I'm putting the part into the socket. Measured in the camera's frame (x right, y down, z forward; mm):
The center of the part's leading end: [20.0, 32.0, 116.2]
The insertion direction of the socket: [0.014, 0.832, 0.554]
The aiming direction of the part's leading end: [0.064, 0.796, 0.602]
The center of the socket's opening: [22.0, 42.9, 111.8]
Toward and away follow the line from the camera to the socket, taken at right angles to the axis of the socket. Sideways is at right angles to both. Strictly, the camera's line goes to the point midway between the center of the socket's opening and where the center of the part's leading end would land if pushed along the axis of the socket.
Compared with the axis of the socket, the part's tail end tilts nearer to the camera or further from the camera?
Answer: nearer
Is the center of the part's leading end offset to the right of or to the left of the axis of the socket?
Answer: left
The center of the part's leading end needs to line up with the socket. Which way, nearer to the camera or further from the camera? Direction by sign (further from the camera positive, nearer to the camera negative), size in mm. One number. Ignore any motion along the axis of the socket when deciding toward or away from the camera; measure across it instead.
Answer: -9.0
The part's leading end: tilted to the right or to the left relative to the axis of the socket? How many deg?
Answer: right, 1.9 degrees
